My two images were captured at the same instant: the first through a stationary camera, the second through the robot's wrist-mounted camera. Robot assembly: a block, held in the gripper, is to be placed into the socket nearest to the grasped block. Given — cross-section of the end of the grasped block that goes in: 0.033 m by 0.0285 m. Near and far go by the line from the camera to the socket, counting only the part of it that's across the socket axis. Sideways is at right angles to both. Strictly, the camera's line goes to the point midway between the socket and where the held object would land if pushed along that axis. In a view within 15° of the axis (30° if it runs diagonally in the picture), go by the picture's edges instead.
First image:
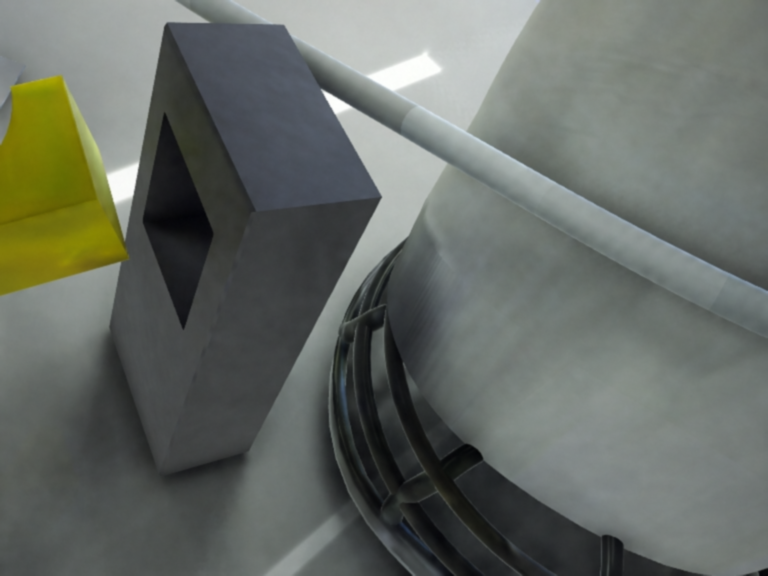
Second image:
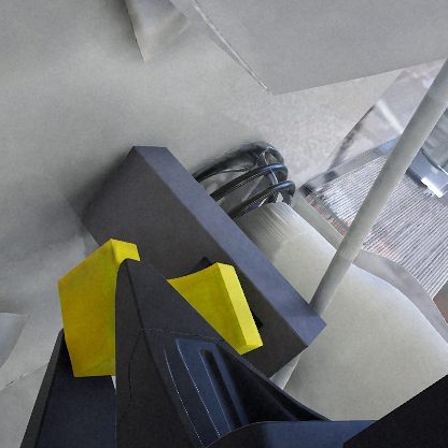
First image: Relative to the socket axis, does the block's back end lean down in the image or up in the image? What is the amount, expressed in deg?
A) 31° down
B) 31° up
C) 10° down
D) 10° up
C

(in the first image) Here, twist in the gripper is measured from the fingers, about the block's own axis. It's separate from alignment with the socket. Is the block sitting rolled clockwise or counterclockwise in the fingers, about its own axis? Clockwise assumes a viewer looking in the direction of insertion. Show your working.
Across its leading end, its midline runs from x=84, y=117 to x=115, y=230
Square in the fingers, that would run from x=87, y=125 to x=112, y=224
So it's rolled about 10° clockwise
Answer: Clockwise

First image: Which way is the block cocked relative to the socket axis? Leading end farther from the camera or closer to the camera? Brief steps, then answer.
If it were straight, the block would be seen about 76° from end-on
It's seen about 95° from end-on
Its back end leans 95 - 76 = 19° farther from the camera, so its leading end points closer to the camera
Answer: Closer

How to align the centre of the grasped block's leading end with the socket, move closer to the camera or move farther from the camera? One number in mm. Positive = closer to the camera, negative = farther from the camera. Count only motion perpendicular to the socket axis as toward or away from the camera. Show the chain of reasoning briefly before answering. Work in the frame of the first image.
The first image: leading end at x=99, y=172, socket at x=174, y=225
The second image: leading end at x=219, y=318, socket at x=208, y=311
Let g be the gap along the axis, d the offset away from the first image's camera, and s the offset downward in the first image
s ≈ -12.9 mm
In the first image it looks 13.9 mm out along the axis: 0.95 g + 0.31 d + 0.01 s = 13.9
In the second image it looks 4.3 mm across the axis (down is positive): -0.88 d - 0.47 s = 4.3
Solving: g = 14.1 mm, d = 2.0 mm
Answer: 2.0

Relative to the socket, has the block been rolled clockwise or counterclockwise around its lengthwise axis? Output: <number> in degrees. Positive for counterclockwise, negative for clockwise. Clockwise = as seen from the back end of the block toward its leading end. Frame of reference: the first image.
-11

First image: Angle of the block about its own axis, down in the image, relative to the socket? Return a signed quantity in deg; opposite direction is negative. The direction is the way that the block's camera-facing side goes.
11
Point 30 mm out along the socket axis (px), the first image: x=31, y=242
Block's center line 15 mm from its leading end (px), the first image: x=27, y=191
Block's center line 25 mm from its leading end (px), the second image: x=175, y=315
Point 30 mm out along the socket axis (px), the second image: x=169, y=334
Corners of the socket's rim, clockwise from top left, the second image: x=204, y=254, x=263, y=324, x=213, y=369, x=161, y=300
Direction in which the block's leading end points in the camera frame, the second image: [0.68, 0.25, 0.69]
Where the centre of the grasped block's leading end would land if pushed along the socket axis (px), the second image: x=235, y=308
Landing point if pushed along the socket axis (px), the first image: x=163, y=167
